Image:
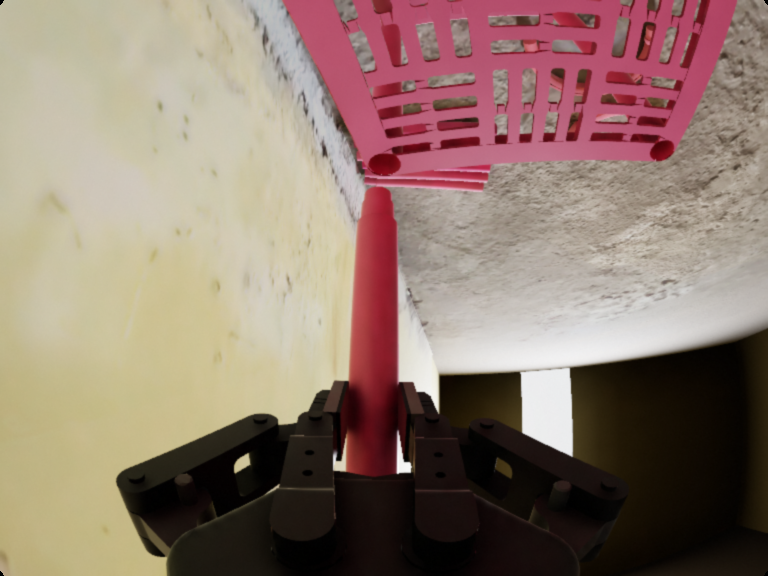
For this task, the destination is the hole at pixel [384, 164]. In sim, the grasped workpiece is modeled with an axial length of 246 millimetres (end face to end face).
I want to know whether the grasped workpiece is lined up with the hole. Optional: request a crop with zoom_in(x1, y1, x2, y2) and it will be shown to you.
zoom_in(280, 80, 490, 290)
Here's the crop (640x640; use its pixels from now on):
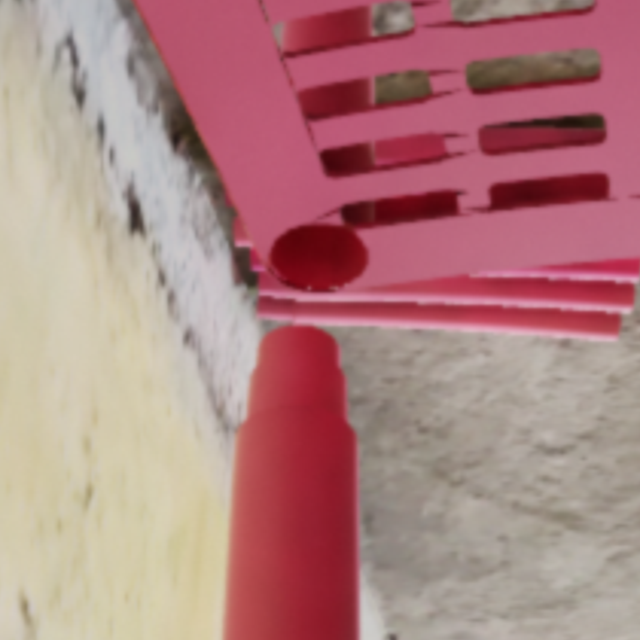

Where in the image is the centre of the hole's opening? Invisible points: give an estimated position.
x=319, y=256

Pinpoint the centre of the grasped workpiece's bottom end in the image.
x=298, y=353

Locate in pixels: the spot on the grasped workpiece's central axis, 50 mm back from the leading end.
x=293, y=553

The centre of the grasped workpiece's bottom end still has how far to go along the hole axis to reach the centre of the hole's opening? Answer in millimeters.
19.8 mm

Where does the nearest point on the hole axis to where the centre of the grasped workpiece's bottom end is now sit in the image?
x=316, y=326

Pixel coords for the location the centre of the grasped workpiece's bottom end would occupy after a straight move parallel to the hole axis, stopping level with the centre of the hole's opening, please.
x=301, y=284

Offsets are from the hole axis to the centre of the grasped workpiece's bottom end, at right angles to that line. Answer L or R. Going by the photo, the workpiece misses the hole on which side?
L

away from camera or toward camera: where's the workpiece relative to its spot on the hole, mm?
away from camera, 9.5 mm

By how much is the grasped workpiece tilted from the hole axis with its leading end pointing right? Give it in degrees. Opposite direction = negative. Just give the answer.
-0.8

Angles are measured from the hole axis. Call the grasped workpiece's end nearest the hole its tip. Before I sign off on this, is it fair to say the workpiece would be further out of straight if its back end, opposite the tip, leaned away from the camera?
No

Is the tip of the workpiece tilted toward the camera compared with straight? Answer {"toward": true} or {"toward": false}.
{"toward": false}
